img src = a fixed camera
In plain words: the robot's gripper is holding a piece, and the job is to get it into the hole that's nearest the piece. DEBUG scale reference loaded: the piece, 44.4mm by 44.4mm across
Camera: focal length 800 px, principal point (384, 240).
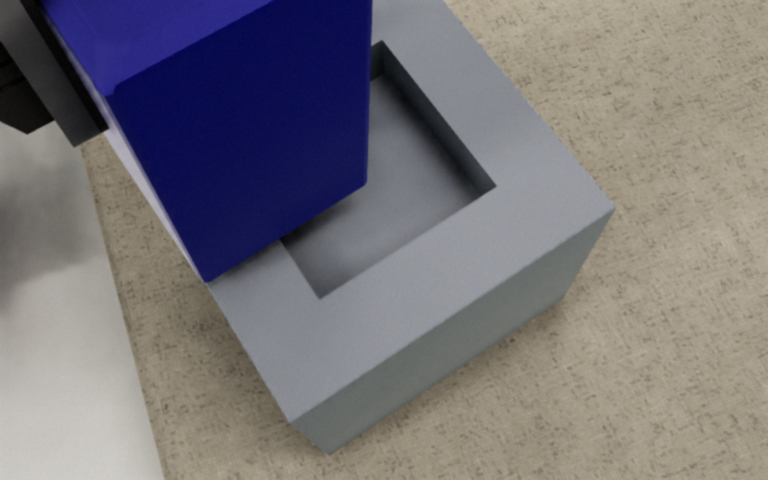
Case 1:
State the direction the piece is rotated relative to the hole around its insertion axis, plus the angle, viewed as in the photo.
counterclockwise, 2°
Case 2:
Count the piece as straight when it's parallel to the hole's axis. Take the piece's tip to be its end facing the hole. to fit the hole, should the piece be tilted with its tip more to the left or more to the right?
right
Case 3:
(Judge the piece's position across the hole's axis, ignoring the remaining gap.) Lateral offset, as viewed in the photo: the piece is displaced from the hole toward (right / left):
Left
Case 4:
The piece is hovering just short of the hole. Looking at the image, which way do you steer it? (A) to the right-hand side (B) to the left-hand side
A
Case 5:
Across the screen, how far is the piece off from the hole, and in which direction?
25.6 mm to the left
